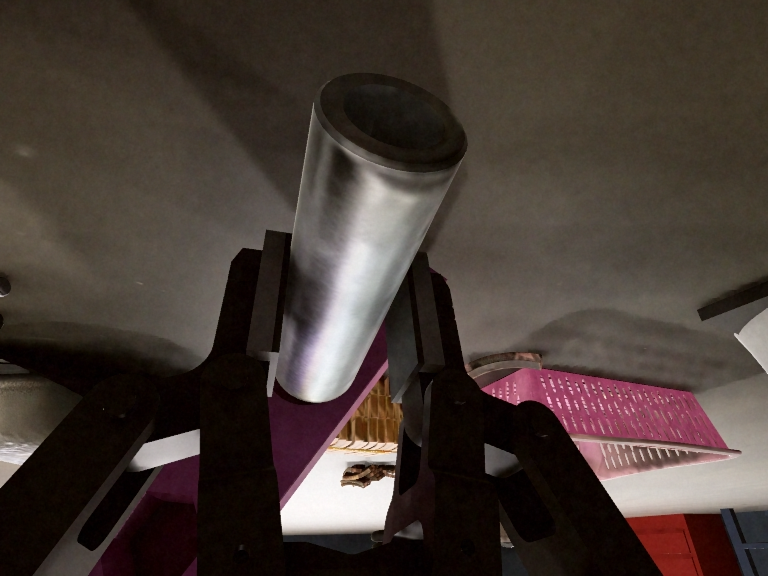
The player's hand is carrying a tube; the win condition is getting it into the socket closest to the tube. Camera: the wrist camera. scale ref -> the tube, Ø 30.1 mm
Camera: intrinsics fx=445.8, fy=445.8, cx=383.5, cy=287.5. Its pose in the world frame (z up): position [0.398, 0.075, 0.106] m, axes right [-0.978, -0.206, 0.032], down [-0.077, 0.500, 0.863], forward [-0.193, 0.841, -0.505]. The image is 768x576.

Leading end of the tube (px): [315, 363]
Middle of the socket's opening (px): [306, 364]
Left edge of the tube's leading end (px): [273, 355]
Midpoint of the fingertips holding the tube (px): [342, 279]
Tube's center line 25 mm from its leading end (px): [326, 327]
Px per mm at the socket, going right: 2.5
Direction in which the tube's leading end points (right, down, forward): [-0.26, 0.59, 0.76]
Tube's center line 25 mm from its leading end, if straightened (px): [321, 335]
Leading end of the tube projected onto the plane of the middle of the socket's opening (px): [311, 381]
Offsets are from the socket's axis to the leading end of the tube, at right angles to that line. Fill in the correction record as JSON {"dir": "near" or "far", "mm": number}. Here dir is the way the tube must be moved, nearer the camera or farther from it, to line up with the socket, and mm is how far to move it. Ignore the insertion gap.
{"dir": "far", "mm": 6}
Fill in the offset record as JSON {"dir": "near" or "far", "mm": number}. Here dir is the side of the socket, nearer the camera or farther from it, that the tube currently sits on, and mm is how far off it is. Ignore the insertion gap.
{"dir": "near", "mm": 6}
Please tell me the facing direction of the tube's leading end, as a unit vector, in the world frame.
[0.07, 0.99, 0.12]
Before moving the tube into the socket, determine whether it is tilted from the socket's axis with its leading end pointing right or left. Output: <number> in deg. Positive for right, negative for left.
-3
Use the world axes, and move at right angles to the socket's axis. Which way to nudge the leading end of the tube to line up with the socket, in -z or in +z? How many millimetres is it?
7 mm -z
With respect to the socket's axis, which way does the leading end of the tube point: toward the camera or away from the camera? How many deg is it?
7° toward
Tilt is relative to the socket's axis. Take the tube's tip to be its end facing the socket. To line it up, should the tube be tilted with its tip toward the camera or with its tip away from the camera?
Tilt it 7° with its tip away from the camera.
